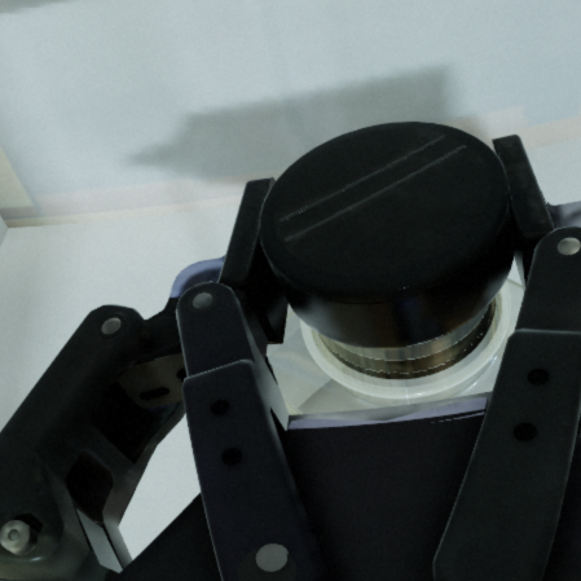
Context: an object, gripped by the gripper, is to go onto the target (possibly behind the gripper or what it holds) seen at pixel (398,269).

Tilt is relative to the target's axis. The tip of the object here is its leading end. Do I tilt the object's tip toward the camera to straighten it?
No.

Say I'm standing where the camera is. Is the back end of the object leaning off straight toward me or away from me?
Away

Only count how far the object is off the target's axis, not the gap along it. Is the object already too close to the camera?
Yes

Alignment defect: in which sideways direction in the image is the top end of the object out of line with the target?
Left
